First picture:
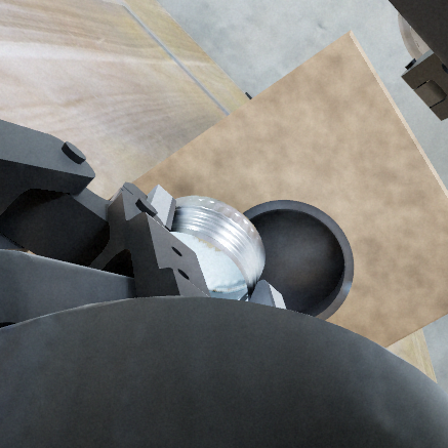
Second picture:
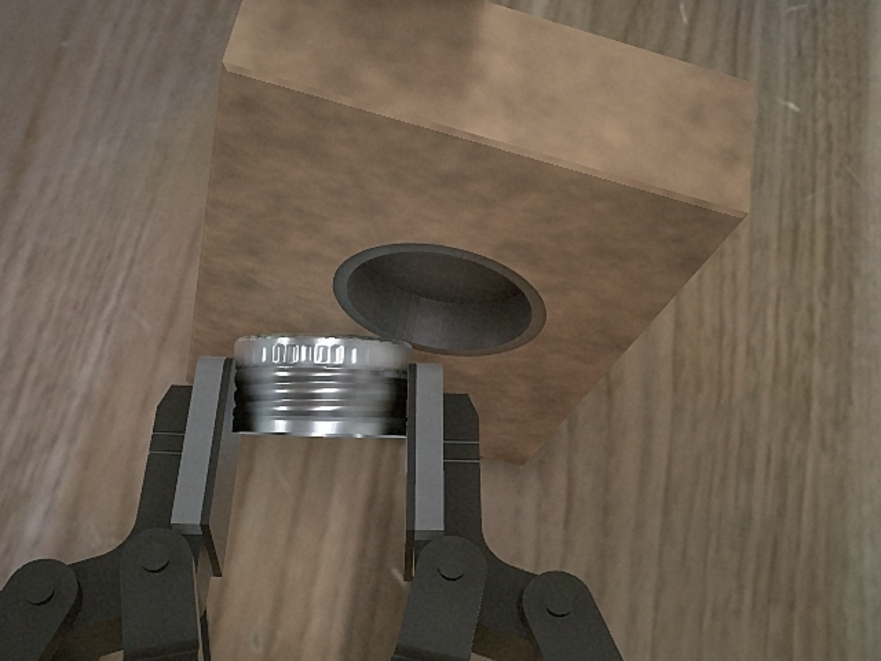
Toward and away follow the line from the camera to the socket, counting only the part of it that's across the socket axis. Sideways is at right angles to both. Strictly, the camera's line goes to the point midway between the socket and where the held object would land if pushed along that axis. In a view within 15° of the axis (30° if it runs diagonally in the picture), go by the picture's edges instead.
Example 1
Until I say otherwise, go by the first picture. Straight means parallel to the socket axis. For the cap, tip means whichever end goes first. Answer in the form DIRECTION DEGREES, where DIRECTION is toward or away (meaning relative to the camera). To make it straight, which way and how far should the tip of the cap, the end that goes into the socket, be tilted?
away 24
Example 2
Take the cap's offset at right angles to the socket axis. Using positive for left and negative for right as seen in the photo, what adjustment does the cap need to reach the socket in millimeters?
-23.4 mm
